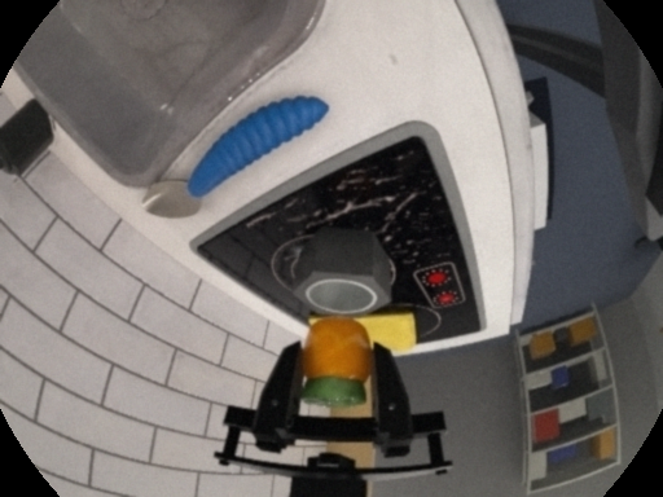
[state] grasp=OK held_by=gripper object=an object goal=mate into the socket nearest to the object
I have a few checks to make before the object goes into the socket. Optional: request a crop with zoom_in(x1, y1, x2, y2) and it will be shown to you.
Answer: zoom_in(280, 270, 460, 450)
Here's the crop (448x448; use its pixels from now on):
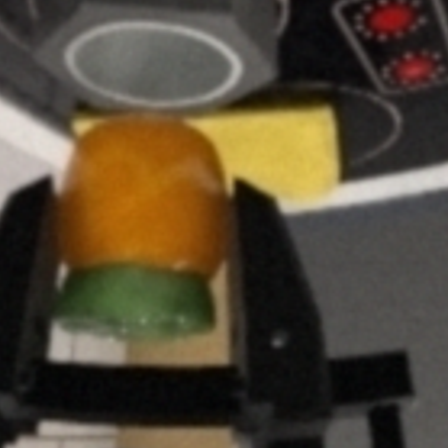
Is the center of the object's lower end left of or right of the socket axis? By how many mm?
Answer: 0 mm
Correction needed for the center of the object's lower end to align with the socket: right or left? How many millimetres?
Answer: 0 mm
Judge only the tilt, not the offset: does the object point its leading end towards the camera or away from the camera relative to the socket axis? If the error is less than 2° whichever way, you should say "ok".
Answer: Away
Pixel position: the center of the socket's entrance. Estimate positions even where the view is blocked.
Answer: (152, 68)
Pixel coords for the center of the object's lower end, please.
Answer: (148, 140)
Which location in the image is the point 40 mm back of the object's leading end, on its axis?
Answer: (137, 304)
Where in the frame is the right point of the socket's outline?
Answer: (232, 74)
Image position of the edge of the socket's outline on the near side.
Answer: (156, 27)
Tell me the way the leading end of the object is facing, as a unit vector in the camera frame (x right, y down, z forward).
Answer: [0.07, -0.71, 0.70]
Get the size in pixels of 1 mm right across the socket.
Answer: 4.0
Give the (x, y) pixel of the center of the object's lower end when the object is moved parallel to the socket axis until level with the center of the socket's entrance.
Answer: (153, 74)
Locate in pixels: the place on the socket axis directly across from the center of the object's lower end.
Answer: (147, 135)
